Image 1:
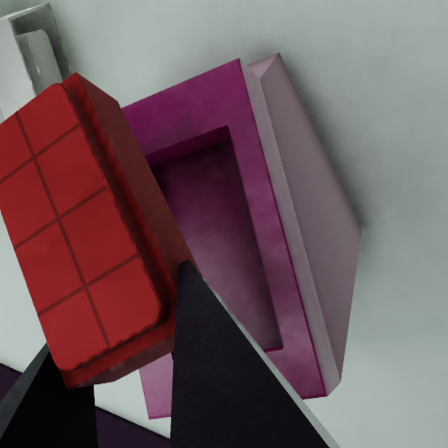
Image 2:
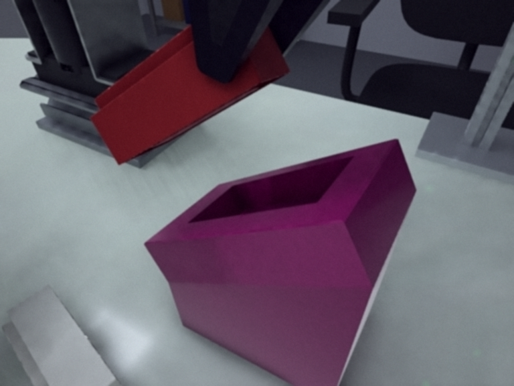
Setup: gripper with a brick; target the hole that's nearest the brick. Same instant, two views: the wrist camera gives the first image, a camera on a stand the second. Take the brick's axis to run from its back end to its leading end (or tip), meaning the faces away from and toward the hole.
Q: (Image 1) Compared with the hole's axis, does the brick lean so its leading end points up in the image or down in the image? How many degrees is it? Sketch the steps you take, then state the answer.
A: Leading end at (114, 234)
20 mm back along its center line: (69, 221)
If it were straight, that would be at (67, 229)
The difference has a component of 7.8 px up in the image
At about 4.61 px/mm, that's 7.8 / 4.61 = 1.7 mm
Its back end leans asin(1.7 / 20) = 5° that way, so its leading end points down in the image
Answer: down, 5°

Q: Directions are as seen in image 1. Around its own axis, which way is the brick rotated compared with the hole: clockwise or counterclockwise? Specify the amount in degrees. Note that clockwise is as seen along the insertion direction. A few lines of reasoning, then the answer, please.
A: Across its leading end, its midline runs from (70, 133) to (166, 354)
Matched to the hole, that would run from (95, 119) to (135, 365)
So it's rolled about 15° counterclockwise
Answer: counterclockwise, 15°

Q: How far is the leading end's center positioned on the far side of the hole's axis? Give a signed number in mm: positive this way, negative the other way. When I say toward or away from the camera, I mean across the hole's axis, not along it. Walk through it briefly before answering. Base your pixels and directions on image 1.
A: Image 1: leading end at (114, 234), hole at (200, 247)
Image 2: leading end at (203, 119), hole at (264, 192)
Let g be the gap along the axis, d the offset away from image 1's camera, and s the offset downward in image 1
s ≈ -0.8 mm
In image 1 it looks 21.5 mm out along the axis: 0.38 g + 0.93 d + 0.01 s = 21.5
In image 2 it looks 33.0 mm out along the axis: 0.96 g - 0.13 d - 0.25 s = 33.0
Solving: g = 35.3 mm, d = 8.7 mm
Answer: 8.7

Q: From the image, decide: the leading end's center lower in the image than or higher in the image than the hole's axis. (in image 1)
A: higher
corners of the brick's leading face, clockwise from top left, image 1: (26, 164), (116, 99), (225, 324), (111, 382)
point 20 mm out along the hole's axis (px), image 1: (172, 244)
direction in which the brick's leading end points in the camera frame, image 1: [0.46, 0.16, 0.87]
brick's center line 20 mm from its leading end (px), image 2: (174, 67)
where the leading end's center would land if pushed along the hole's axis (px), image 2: (247, 203)
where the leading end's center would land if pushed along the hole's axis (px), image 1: (174, 241)
